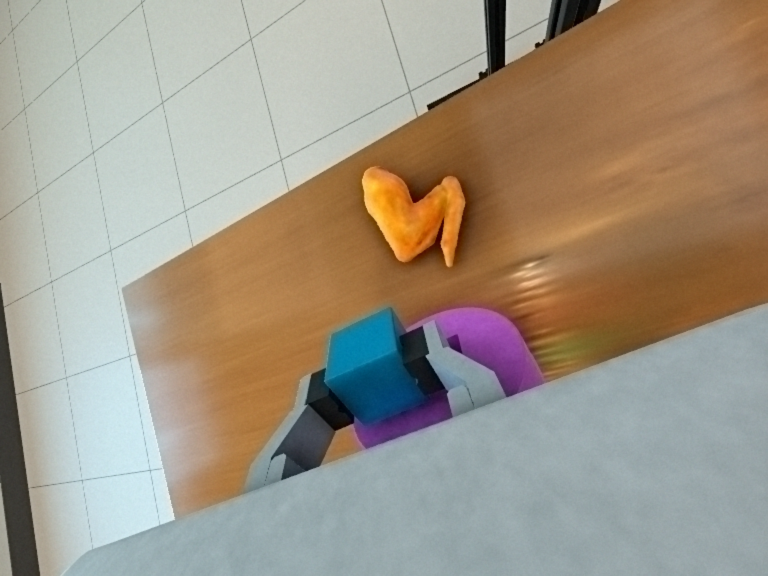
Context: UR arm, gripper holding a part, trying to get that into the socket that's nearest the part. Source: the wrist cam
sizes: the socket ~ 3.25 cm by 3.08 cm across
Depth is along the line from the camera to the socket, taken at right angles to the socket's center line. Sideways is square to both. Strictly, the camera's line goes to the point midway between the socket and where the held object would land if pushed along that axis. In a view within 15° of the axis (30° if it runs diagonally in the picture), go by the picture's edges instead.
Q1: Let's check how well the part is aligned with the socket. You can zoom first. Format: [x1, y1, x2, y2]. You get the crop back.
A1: [280, 280, 510, 510]
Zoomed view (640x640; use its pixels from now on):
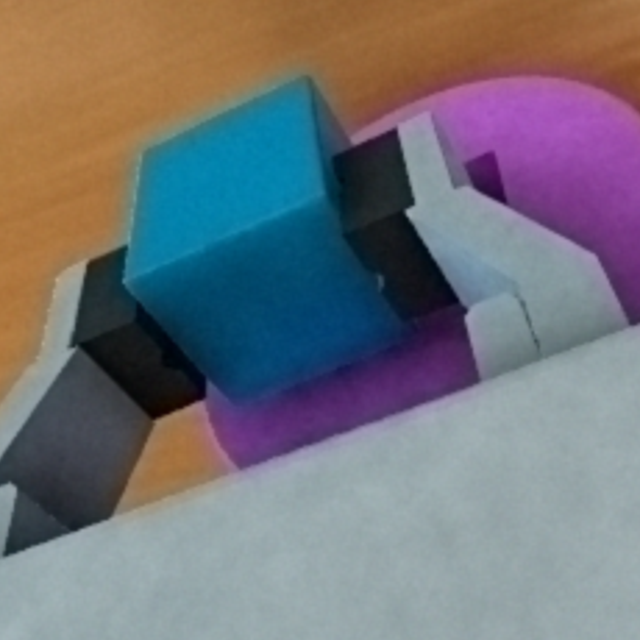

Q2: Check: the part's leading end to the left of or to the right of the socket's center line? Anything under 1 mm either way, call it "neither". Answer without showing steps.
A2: left

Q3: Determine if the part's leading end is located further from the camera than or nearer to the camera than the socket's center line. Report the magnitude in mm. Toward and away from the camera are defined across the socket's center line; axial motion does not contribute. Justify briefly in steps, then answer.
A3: Leading end at (317, 299), socket at (412, 252)
Gap along the axis ≈ 5.0 mm
Pushed straight in, it lands at (334, 320)
Its miss has a component of 1.3 px nearer to the camera
Scale that way ≈ 4.24 px/mm
Offset = 1.3 / 4.24 = 0.3 mm
Answer: 0.3 mm nearer

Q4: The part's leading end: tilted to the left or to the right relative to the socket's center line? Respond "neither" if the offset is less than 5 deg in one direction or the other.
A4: neither

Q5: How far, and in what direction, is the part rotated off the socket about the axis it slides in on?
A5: 6 degrees counterclockwise

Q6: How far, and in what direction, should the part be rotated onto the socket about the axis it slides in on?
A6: 6 degrees clockwise

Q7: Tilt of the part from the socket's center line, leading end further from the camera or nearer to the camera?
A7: further

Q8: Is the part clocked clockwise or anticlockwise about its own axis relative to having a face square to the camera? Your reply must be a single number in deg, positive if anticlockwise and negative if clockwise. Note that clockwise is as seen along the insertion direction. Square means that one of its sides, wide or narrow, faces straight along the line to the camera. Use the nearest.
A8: -22
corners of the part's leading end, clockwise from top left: (232, 269), (389, 201), (422, 337), (233, 412)
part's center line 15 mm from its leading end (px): (269, 234)
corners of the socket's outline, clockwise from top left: (325, 225), (494, 149), (528, 288), (320, 370)
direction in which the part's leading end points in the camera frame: [0.46, 0.76, 0.46]
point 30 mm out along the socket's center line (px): (308, 113)
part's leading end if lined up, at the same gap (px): (396, 231)
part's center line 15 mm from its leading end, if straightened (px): (261, 232)
